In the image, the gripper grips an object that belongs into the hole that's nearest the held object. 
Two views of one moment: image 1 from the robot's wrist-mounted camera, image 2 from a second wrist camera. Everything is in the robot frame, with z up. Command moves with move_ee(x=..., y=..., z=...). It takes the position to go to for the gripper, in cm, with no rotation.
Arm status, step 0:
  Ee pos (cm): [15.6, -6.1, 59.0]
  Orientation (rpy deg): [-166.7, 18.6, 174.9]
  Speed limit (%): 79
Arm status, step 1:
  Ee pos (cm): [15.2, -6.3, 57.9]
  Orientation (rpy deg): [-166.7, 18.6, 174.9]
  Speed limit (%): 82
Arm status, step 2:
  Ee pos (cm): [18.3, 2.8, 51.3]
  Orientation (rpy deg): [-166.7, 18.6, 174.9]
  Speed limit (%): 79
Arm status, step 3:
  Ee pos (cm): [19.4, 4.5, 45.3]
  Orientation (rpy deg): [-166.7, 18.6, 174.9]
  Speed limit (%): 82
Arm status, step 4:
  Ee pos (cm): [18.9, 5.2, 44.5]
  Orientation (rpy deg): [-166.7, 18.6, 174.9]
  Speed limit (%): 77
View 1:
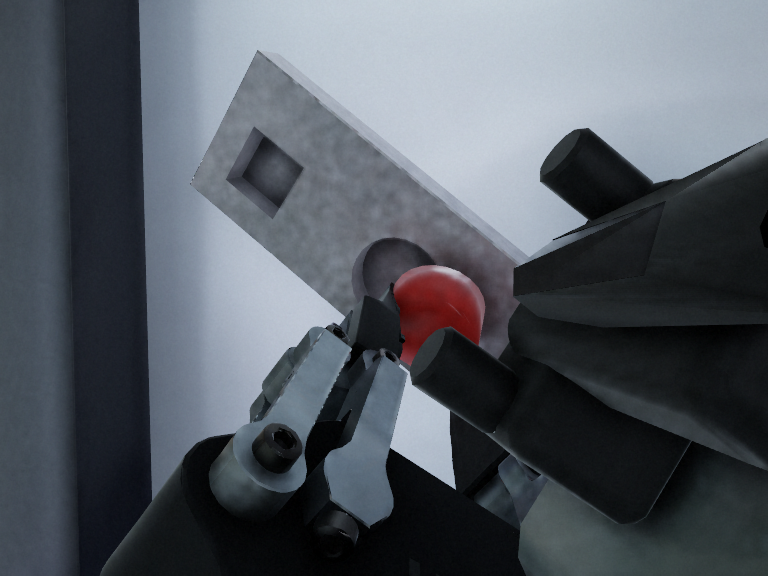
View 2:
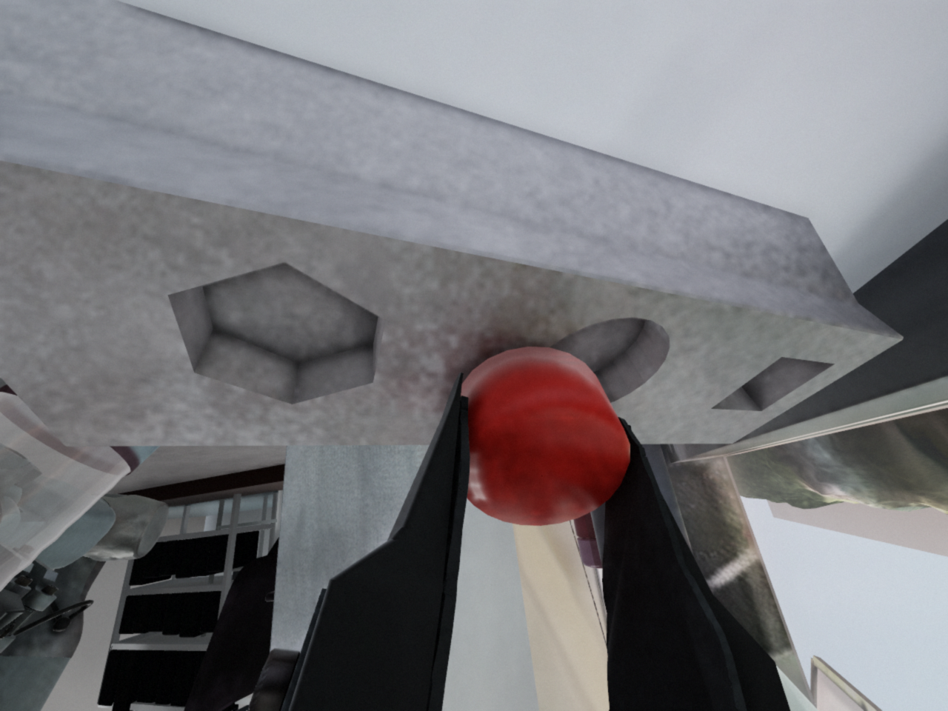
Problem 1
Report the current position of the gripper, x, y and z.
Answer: [18.9, 5.2, 44.5]
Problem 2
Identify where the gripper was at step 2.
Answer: [18.3, 2.8, 51.3]
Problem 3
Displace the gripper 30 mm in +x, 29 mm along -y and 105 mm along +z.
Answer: move_ee(x=21.9, y=2.3, z=55.0)
